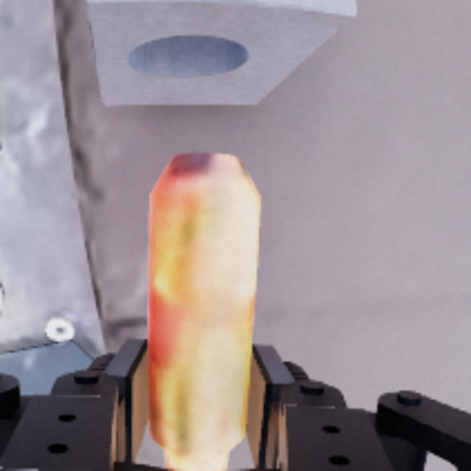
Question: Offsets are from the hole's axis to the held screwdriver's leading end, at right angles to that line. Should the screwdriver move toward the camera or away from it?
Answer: toward

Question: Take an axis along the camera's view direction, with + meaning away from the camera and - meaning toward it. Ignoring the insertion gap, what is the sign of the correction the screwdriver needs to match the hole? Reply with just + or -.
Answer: -

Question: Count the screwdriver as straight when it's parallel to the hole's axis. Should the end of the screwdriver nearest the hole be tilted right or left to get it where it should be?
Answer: left

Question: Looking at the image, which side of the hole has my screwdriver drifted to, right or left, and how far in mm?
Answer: Right, 4 mm
